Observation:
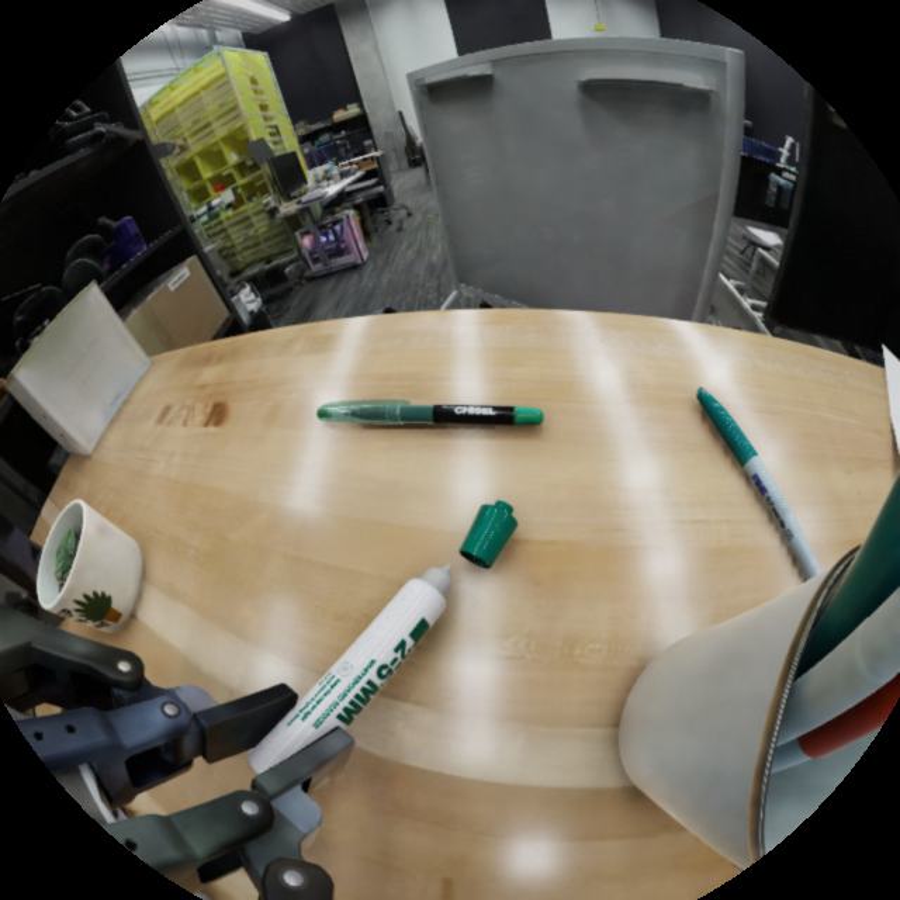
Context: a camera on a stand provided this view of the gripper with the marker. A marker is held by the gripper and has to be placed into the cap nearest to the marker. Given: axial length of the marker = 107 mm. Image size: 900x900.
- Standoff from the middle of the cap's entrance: 7 mm
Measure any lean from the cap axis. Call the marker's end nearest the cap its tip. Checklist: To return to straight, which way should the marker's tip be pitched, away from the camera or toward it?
The tip should be pitched 17° toward the camera.
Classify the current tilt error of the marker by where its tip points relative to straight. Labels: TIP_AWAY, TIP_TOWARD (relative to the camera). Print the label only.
TIP_AWAY
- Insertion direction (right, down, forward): [0.50, -0.75, 0.44]
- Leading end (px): (449, 565)
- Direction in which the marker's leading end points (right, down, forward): [0.54, -0.52, 0.66]
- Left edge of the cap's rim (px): (459, 551)
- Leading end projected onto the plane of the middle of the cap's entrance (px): (458, 551)
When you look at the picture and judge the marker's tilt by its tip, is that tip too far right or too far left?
The tip is too far right.
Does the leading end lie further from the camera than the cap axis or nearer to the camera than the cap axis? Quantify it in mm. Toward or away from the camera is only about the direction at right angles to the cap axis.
Unclear from this view: probably between 5 mm nearer and 7 mm further. A closer look or another angle would help.
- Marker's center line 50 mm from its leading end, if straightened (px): (384, 669)
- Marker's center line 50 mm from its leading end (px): (371, 661)
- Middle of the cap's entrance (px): (474, 559)
